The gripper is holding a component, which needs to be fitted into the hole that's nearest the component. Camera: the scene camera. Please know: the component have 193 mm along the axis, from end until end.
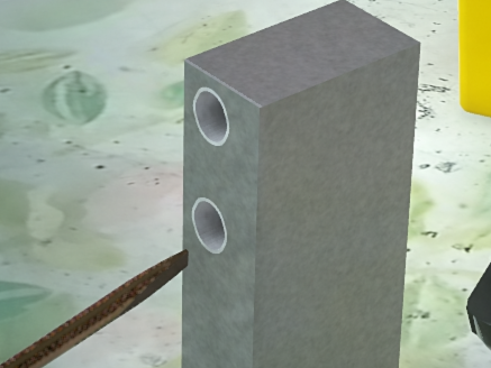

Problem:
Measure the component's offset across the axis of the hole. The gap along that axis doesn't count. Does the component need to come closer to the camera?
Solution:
Yes.
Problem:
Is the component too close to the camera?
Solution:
No.
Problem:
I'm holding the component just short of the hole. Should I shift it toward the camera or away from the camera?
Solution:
I should shift it toward the camera.
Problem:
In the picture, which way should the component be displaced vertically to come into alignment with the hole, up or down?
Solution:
Up
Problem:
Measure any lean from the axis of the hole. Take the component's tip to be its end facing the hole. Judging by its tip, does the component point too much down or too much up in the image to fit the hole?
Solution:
up
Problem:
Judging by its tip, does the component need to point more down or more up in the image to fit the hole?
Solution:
down
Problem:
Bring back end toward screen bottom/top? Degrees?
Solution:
Toward screen top, 9°
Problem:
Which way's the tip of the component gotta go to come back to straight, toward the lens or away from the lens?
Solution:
Away
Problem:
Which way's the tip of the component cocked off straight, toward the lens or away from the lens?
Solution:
Toward
